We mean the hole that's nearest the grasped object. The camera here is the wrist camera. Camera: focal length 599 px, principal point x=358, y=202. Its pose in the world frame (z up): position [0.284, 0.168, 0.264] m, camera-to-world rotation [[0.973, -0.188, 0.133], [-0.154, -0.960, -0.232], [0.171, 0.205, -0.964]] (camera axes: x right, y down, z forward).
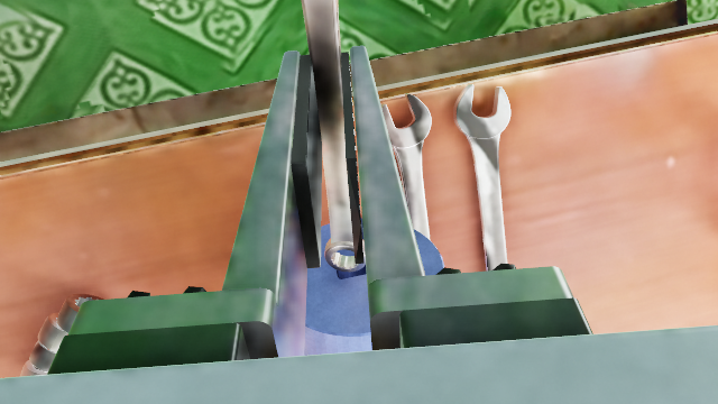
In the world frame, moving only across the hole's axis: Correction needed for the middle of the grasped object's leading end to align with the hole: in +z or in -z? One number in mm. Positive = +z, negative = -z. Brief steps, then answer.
Move right ≈ 3.5 mm, along [0.99, -0.05, 0.13]
Move away from the camera ≈ 0.2 mm, along [0.14, 0.38, -0.91]
z: 3.5 × 0.13 + 0.2 × -0.91 = 0.3 mm
=> +0.3
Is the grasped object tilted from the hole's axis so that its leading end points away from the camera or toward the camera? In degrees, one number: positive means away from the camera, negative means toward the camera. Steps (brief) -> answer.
If it were straight, the grasped object would be seen about 48° from end-on
It's seen about 41° from end-on
Its tail end leans 48 - 41 = 7° toward the camera, so its leading end points away from the camera
=> +7
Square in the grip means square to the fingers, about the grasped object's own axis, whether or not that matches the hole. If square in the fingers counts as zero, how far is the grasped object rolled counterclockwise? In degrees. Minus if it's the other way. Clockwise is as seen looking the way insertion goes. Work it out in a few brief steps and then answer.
Across its leading end, its midline runs from x=335, y=266 to x=360, y=267
Square in the fingers, that would run from x=335, y=268 to x=360, y=266
So it's rolled about 9° clockwise
=> -9
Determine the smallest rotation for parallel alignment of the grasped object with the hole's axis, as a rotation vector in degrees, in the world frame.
[-7, 0, -1]
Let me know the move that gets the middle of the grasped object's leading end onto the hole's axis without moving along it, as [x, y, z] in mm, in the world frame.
[3.5, -0.1, 0.2]
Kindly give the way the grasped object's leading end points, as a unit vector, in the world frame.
[0.02, -0.87, -0.50]
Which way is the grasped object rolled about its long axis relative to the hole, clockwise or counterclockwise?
clockwise
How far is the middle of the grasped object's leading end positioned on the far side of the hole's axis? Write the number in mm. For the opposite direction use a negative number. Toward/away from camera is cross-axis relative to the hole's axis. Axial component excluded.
-0.2
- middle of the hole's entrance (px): x=358, y=269
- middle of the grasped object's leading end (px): x=348, y=267
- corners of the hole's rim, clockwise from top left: x=335, y=267, x=377, y=259, x=382, y=270, x=338, y=280
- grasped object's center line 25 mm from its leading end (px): x=342, y=216
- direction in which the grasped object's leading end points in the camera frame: [0.06, 0.73, 0.68]
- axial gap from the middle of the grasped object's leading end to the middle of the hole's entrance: 1.7 mm
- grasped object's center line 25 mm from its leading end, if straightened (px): x=341, y=210
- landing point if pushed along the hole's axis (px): x=348, y=270
